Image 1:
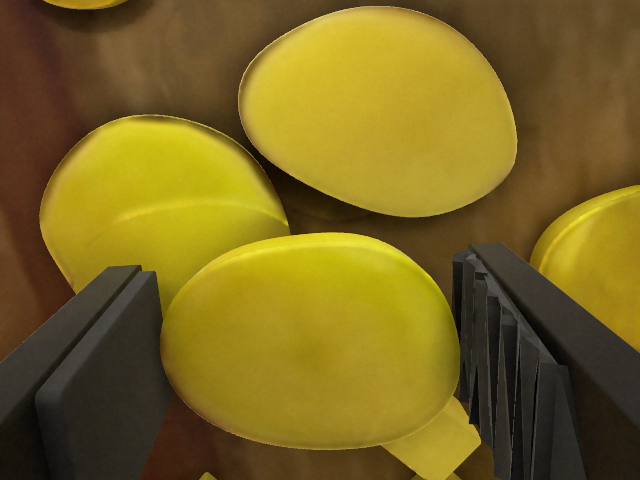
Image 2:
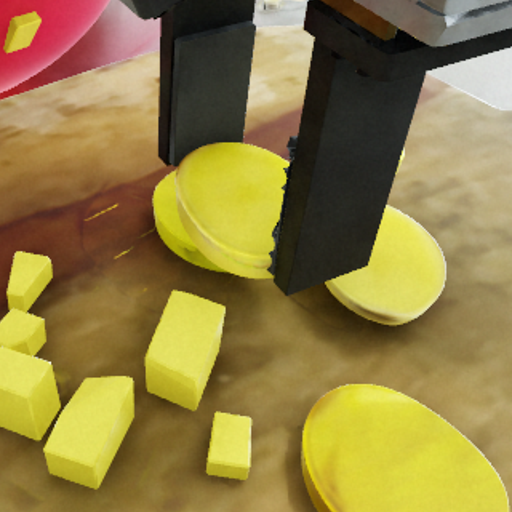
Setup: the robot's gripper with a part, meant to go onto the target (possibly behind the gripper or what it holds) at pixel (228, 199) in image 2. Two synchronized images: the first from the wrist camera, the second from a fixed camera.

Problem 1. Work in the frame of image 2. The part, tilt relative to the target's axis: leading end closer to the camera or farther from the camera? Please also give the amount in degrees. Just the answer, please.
0.6° closer
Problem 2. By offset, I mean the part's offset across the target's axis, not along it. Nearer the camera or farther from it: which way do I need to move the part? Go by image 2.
Farther from it.
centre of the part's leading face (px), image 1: x=311, y=329
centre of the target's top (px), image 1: x=169, y=241
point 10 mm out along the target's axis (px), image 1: x=159, y=254
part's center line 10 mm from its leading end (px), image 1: x=311, y=352
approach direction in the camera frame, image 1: [-0.04, -0.28, 0.96]
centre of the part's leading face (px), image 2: x=244, y=219
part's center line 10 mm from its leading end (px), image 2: x=248, y=194
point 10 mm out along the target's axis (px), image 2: x=230, y=177
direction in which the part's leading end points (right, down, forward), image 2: [0.01, 0.75, 0.66]
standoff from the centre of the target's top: 0.0200 m
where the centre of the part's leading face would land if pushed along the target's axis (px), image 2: x=238, y=265
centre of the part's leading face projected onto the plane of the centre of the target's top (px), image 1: x=308, y=294
